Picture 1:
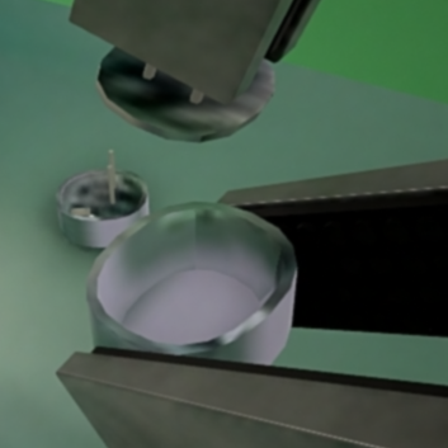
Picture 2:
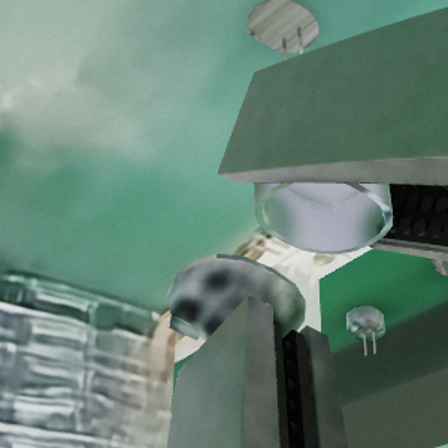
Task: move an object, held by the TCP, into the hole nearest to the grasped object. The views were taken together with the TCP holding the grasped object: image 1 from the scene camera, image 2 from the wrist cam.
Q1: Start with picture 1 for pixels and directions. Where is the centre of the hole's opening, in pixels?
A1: (188, 274)
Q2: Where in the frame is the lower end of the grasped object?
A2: (183, 82)
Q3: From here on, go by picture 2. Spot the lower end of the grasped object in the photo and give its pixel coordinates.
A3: (237, 303)
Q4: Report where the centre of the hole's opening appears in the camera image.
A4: (325, 217)
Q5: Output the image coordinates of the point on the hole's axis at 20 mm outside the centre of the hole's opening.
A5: (331, 311)
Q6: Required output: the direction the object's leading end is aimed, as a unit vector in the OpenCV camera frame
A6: [0.02, -0.78, 0.63]
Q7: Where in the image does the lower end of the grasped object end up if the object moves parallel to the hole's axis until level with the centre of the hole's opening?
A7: (238, 213)
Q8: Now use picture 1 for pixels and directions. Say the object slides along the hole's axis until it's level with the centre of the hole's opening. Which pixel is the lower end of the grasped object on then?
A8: (185, 188)
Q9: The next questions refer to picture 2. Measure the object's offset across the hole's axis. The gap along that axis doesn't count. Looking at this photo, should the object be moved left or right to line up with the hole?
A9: It should be moved right.
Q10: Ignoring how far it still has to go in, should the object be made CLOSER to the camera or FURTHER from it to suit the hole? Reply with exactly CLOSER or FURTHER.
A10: FURTHER
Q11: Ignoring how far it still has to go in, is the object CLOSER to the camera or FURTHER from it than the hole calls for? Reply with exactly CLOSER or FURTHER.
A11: CLOSER
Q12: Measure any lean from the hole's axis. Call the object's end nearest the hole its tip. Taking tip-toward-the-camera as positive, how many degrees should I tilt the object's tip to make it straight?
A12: 17.5 degrees
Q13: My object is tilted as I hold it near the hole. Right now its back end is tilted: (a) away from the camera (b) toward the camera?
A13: b
